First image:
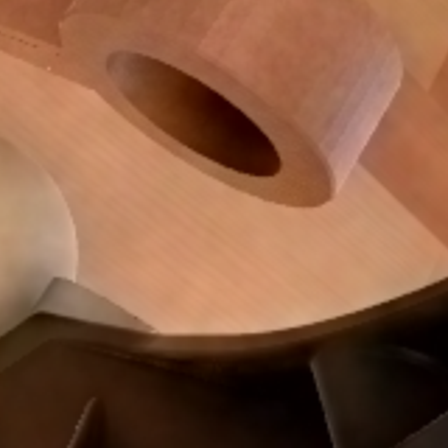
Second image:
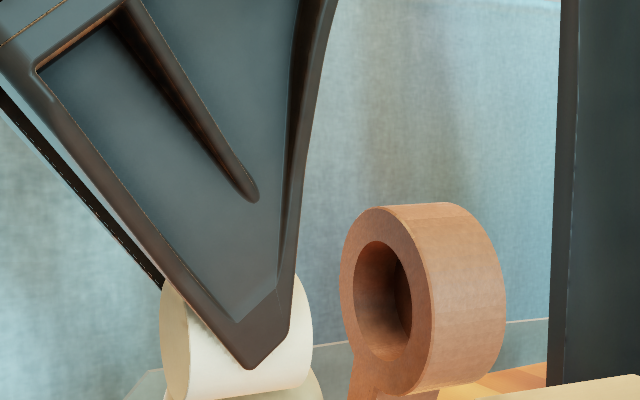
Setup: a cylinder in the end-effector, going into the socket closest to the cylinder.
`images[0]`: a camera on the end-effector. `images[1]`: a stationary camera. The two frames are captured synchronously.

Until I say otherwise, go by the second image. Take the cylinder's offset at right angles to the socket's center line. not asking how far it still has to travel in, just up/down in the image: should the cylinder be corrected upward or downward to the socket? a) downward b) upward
b
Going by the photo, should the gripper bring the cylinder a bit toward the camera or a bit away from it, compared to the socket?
A bit away from the camera, 12.1 mm.
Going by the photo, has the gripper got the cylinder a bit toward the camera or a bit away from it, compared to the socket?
A bit toward the camera, 12.1 mm.
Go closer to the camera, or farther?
Farther.
